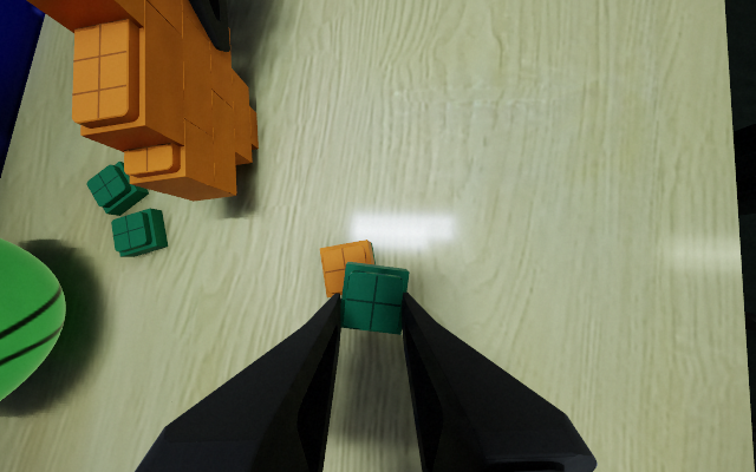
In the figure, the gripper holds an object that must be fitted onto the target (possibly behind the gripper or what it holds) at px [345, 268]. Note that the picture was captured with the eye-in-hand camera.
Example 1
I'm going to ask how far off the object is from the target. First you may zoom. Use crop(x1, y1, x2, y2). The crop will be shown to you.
crop(290, 170, 490, 370)
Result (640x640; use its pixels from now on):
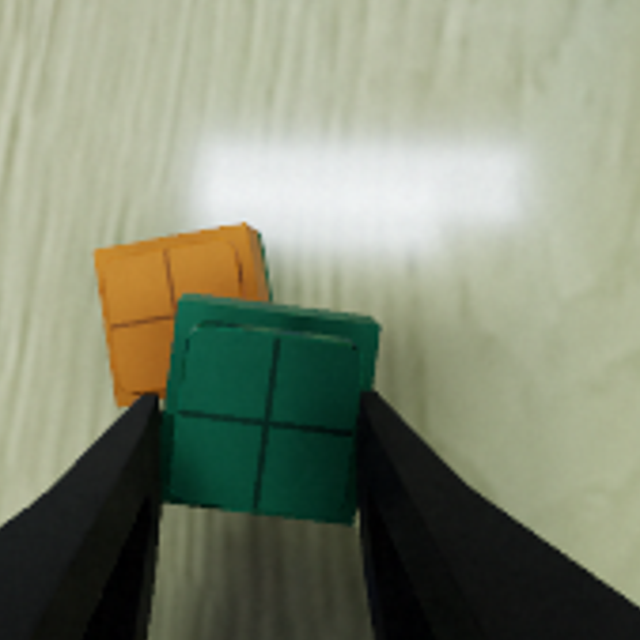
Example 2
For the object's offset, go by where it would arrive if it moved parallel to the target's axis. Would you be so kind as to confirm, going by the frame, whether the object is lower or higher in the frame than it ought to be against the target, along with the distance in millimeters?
Lower, 12.8 mm
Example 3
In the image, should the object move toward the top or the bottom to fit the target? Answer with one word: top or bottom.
top
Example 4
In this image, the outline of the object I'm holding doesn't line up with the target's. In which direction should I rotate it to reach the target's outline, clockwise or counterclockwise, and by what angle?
Counterclockwise, 18°.
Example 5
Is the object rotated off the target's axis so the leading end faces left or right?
Left
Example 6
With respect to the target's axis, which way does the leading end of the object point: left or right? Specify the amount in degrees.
Left, 6°
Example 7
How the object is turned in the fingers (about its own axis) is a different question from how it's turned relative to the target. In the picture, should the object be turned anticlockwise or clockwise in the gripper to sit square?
anticlockwise
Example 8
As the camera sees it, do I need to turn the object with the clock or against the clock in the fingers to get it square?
against
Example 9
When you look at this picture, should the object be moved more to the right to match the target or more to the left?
left
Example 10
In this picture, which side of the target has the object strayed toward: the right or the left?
It has strayed toward the right.
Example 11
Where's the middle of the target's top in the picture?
[175, 315]
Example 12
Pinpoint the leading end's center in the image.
[266, 397]
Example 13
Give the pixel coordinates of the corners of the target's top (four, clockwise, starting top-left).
[97, 259], [232, 234], [256, 374], [118, 397]
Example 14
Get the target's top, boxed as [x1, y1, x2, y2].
[97, 234, 256, 397]
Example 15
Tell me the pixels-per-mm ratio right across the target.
5.1
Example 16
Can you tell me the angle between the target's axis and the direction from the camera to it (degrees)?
13°
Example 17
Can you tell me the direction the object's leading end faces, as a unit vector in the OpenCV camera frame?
[-0.03, -0.01, 1.00]
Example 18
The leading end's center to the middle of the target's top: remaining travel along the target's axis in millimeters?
Can't tell exactly when looking along the axis: probably 12 to 28 mm. A side view would help.
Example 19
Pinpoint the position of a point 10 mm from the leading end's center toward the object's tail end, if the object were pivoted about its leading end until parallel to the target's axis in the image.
[259, 407]
